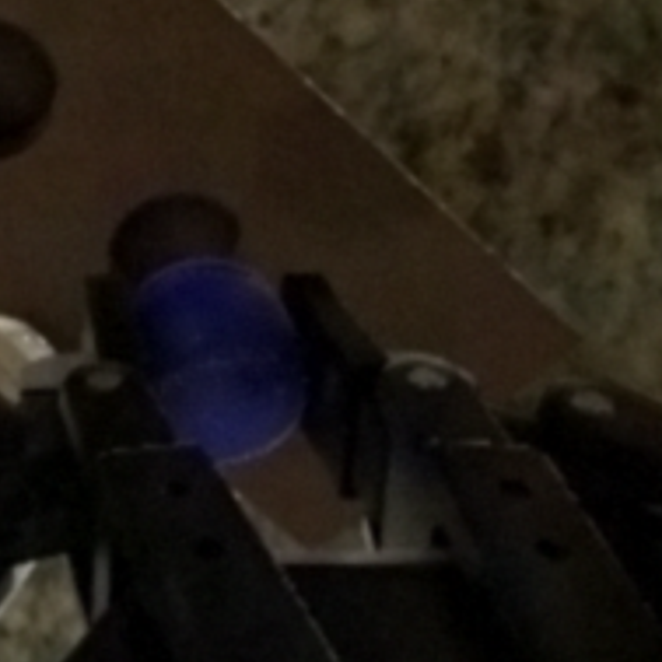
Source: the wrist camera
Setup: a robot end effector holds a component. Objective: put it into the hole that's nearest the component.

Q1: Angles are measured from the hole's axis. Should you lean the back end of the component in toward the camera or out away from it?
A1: toward
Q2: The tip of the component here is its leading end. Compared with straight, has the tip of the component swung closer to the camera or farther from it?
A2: closer
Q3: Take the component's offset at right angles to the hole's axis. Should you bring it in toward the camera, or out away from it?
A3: Out away from it
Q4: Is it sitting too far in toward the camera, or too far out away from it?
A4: Too far in toward the camera
